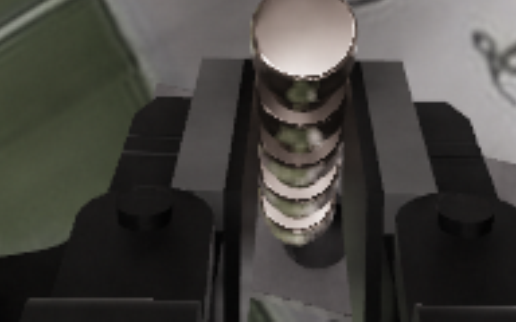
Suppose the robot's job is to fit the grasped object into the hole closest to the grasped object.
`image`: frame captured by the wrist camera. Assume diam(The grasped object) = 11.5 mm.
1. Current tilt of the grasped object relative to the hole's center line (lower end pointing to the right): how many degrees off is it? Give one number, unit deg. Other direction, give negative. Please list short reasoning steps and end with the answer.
Lower end at (296, 220)
50 mm back along its center line: (300, 117)
If it were straight, that would be at (246, 168)
The difference has a component of 52.8 px to the right
At about 7.92 px/mm, that's 52.8 / 7.92 = 6.7 mm
Its rear end leans asin(6.7 / 50) = 8° that way, so its lower end points to the left
Final answer: -8
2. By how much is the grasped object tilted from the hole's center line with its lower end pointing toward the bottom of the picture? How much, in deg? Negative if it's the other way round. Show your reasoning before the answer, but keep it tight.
Lower end at (296, 220)
50 mm back along its center line: (300, 117)
If it were straight, that would be at (246, 168)
The difference has a component of 50.9 px toward the top of the picture
At about 8.16 px/mm, that's 50.9 / 8.16 = 6.2 mm
Its rear end leans asin(6.2 / 50) = 7° that way, so its lower end points toward the bottom of the picture
Final answer: 7
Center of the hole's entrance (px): (316, 227)
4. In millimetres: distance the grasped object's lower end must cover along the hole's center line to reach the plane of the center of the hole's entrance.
Can't tell exactly when looking along the axis: roughly 0 to 18 mm. A look from the side would help.
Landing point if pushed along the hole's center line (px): (304, 228)
